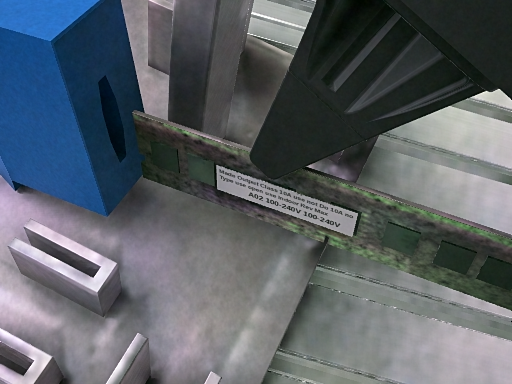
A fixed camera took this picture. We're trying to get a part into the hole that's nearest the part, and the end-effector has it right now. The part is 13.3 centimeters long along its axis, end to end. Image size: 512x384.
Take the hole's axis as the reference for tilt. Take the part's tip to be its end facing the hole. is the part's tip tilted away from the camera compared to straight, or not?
no
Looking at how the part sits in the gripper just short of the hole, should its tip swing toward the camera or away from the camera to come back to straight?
Its tip should swing 4.0° away from the camera.
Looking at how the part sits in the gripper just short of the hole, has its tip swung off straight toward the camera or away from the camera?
Its tip has swung 4.0° toward the camera.
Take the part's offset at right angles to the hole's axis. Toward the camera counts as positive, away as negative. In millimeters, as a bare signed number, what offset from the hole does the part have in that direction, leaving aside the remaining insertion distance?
-7
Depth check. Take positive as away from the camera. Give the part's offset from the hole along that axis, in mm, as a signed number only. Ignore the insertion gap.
+7
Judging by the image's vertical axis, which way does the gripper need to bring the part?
Up
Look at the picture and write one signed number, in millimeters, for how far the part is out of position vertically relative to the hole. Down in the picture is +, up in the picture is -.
+5 mm
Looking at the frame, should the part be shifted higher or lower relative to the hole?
Higher
